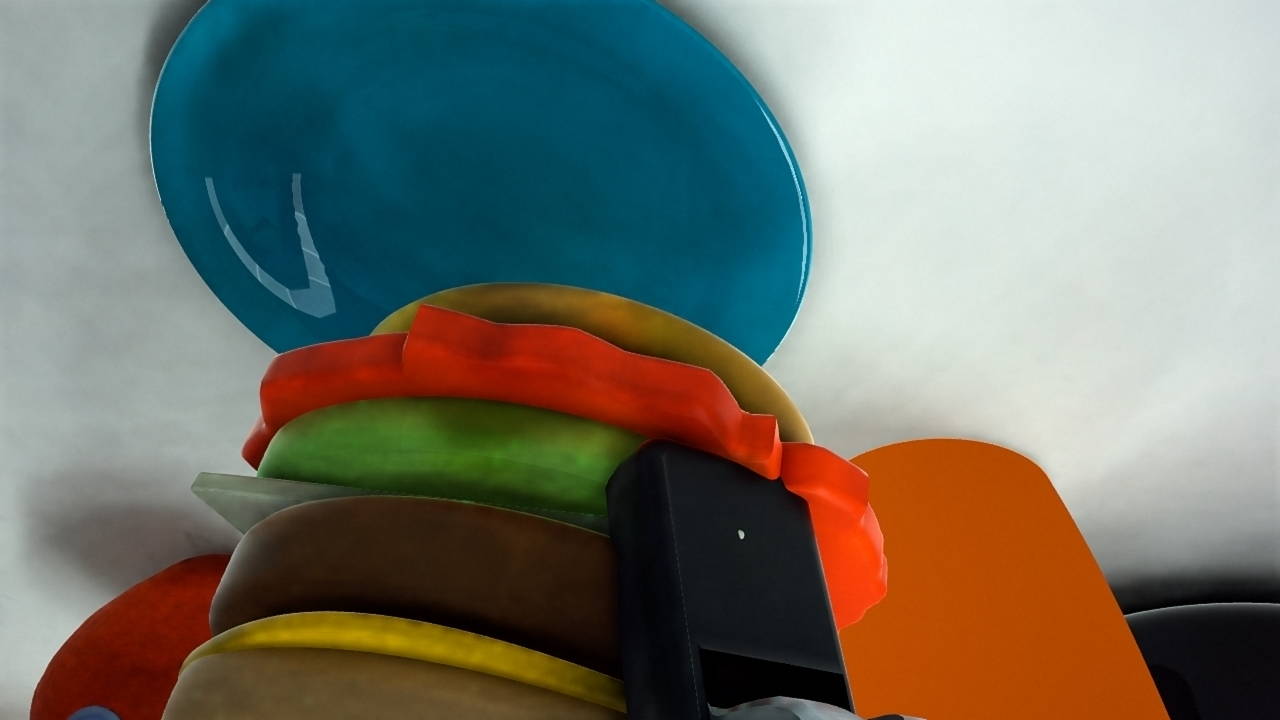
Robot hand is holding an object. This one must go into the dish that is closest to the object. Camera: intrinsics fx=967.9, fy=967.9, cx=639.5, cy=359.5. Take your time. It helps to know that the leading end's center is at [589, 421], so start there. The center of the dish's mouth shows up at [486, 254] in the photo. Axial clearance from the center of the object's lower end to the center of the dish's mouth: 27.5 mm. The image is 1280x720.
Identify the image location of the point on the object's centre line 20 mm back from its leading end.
[553, 555]
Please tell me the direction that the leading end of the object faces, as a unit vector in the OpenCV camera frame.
[0.19, -0.79, 0.58]
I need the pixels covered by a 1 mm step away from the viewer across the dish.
4.6
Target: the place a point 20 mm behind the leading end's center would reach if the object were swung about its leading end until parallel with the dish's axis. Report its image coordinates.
[568, 552]
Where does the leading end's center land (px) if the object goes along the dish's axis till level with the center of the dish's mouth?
[612, 277]
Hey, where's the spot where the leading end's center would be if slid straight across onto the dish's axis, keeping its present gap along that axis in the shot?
[446, 397]
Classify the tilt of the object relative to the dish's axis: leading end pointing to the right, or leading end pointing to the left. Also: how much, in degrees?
5.0° right
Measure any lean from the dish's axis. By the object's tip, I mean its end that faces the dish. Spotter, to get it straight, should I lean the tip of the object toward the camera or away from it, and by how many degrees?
Away from the camera, 4.6°
